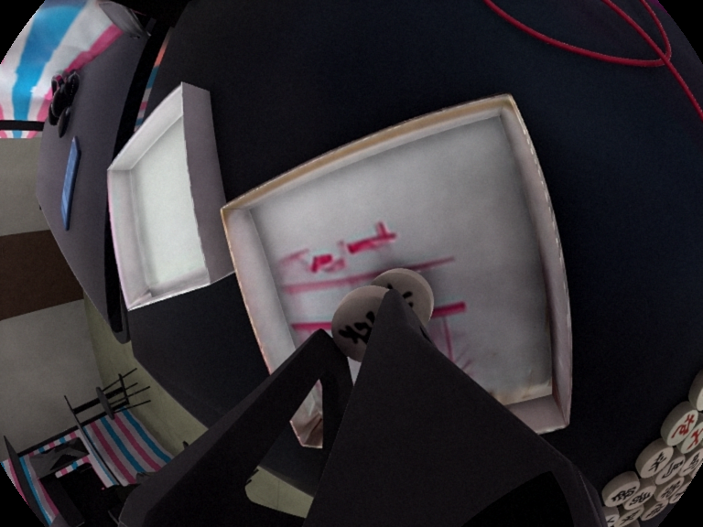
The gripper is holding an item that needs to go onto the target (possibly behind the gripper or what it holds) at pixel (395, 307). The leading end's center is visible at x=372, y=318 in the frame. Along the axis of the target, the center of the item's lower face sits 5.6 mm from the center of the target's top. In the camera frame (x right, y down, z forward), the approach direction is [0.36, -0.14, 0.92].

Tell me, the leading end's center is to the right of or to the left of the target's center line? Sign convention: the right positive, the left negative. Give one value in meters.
-0.007

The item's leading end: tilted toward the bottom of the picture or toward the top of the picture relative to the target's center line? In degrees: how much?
7° up

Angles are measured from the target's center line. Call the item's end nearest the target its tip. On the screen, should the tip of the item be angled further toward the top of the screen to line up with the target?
No

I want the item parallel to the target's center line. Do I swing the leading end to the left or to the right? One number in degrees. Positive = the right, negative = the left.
11

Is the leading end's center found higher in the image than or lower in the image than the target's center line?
lower

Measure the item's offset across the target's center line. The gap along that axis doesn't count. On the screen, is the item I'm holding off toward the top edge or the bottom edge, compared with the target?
bottom
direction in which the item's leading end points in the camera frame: [0.18, -0.27, 0.95]
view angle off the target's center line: 21°
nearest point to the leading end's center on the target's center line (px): x=392, y=312
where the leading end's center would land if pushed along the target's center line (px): x=377, y=314
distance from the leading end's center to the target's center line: 0.008 m
